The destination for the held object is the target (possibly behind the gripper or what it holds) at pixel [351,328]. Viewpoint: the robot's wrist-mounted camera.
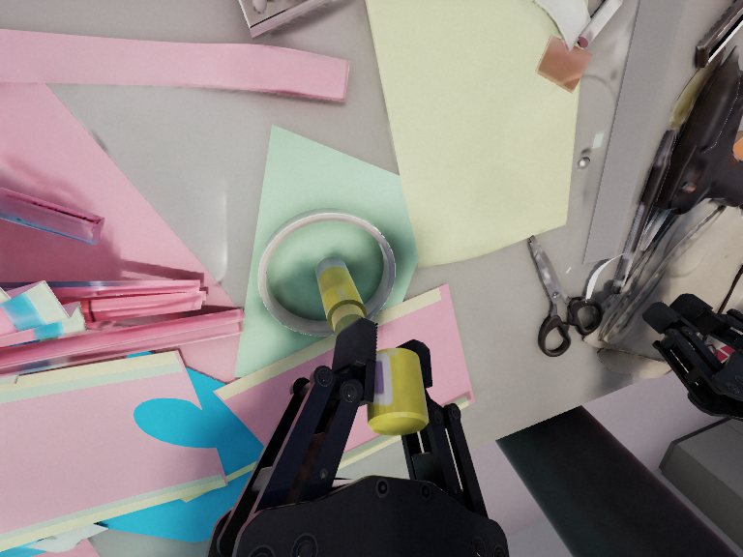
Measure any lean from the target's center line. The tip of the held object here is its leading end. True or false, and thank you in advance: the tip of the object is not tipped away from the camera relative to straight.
True
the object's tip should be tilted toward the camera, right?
no
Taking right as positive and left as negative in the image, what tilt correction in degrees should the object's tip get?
-17°
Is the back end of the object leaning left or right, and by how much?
Left, 17°
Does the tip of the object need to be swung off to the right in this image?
No.
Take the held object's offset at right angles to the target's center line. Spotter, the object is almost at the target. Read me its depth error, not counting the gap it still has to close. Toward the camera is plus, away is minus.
+4.5 mm
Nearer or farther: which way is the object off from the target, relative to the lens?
Nearer
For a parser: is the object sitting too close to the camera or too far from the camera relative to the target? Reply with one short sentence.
It is too close to the camera.
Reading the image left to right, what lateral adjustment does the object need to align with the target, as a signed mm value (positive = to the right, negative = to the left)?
-11.1 mm
